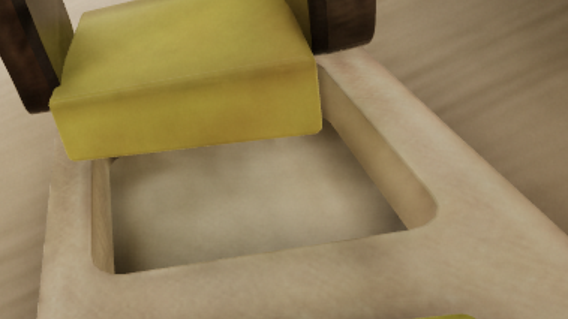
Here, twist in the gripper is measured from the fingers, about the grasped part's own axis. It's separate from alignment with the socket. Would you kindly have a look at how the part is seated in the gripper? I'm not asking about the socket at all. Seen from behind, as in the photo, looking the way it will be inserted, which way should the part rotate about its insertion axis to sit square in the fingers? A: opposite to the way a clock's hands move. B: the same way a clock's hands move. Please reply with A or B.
A

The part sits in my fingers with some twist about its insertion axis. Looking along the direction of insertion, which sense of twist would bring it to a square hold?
Counterclockwise

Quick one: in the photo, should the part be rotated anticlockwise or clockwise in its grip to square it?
It should be rotated anticlockwise in its grip.

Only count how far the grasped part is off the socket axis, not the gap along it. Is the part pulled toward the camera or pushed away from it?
pushed

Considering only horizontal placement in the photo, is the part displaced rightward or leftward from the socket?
It's displaced leftward.

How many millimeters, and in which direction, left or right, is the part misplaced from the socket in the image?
2.9 mm, left

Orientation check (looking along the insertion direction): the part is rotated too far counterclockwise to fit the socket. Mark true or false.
False

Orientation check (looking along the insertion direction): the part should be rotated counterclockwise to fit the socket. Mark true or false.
True

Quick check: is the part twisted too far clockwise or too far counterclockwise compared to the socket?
clockwise
